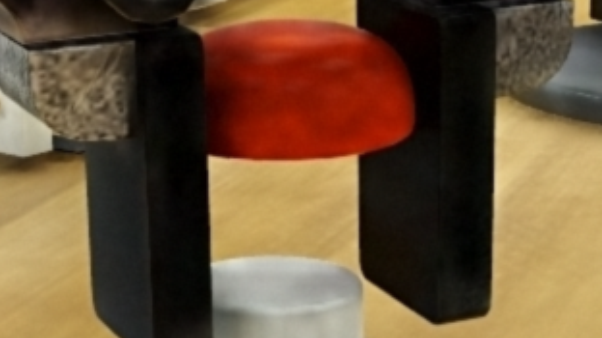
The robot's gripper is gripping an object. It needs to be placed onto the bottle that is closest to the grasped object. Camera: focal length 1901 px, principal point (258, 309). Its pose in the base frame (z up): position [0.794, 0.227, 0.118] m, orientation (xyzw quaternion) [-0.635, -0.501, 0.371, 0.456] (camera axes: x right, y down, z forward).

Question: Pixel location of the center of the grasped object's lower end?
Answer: (286, 130)
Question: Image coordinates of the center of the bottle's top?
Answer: (270, 280)
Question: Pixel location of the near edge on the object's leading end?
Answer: (287, 163)
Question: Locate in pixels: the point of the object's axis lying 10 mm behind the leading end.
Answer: (284, 44)
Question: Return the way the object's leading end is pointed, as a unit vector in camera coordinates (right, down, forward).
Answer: [0.02, 0.94, 0.33]
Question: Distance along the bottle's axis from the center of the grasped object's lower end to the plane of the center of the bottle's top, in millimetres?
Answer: 18 mm
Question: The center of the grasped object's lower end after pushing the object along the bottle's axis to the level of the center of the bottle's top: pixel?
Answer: (287, 277)
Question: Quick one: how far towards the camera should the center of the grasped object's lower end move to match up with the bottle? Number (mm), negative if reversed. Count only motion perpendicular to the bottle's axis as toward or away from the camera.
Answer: 1
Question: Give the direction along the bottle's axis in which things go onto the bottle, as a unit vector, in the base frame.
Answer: [0.00, 0.00, -1.00]
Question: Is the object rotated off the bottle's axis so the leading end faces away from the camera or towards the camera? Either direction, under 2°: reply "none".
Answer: none
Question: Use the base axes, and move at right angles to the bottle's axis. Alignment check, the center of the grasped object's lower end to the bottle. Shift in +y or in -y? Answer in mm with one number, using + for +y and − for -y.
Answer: -2
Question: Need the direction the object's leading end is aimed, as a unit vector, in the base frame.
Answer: [-0.02, 0.01, -1.00]
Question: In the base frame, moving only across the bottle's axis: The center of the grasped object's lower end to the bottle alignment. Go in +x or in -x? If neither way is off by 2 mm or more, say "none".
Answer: none
